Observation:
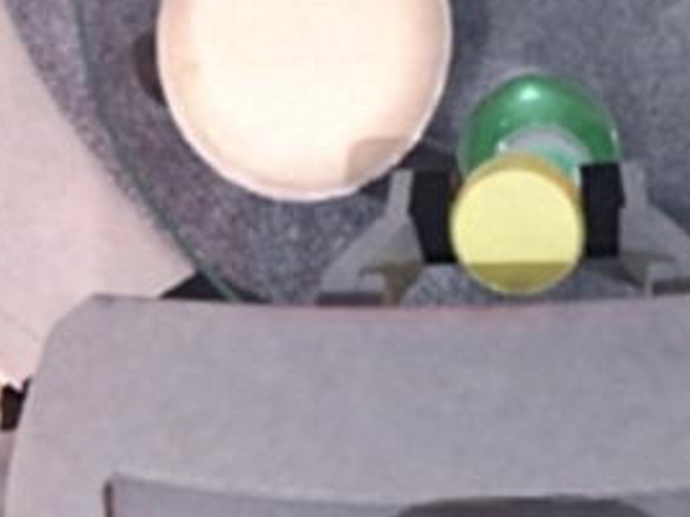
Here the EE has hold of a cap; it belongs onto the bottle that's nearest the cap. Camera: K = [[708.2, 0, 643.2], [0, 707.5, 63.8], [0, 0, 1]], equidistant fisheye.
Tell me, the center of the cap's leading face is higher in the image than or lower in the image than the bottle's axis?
lower
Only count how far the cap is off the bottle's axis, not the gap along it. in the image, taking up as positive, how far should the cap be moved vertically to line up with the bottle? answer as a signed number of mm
+2.6 mm
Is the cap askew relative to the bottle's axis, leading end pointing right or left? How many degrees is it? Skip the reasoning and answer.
right, 1°
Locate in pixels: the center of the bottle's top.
(542, 183)
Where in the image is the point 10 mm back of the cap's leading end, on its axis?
(518, 223)
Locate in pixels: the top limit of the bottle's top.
(541, 139)
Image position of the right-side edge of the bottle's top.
(586, 182)
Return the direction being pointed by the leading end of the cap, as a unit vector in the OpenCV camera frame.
[-0.13, 0.02, 0.99]
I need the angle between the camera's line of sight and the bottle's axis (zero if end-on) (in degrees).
9°
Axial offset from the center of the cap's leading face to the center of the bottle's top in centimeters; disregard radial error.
Can't tell exactly when looking along the axis: roughly 2.90 to 5.10 cm. A side view would help.
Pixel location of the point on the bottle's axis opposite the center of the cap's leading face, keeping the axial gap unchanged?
(544, 204)
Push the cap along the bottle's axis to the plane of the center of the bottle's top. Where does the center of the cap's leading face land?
(521, 192)
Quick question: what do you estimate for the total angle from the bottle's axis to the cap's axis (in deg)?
2°
